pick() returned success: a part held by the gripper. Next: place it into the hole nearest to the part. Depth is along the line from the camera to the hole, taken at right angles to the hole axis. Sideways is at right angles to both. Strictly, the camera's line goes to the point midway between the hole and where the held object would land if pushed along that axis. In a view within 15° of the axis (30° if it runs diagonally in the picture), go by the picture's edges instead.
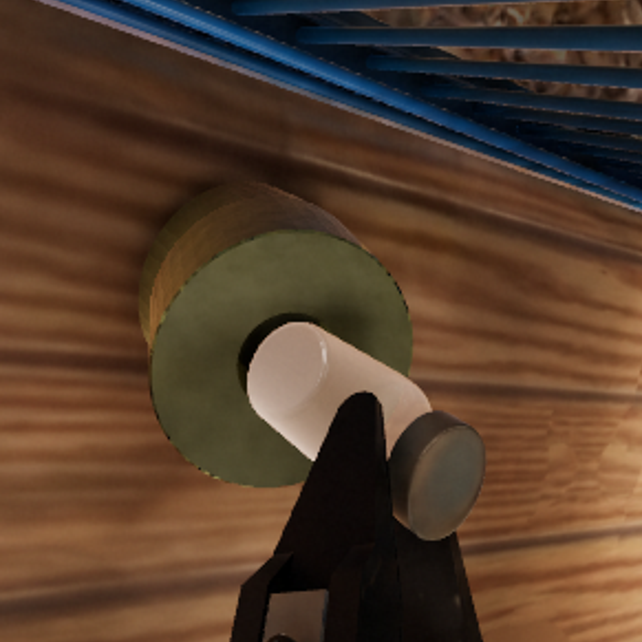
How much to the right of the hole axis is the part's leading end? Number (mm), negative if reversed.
-0.7
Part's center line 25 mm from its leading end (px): [353, 415]
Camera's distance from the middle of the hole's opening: 17.5 cm
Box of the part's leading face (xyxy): [244, 320, 326, 418]
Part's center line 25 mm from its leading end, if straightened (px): [311, 429]
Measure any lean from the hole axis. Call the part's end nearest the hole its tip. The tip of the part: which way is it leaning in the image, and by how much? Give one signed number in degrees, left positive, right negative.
21°
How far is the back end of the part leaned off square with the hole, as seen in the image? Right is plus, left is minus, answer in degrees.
21°
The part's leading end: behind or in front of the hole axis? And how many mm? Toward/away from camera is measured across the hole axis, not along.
In front, 1.7 mm
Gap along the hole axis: 5.7 mm
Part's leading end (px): [287, 368]
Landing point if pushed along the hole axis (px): [282, 357]
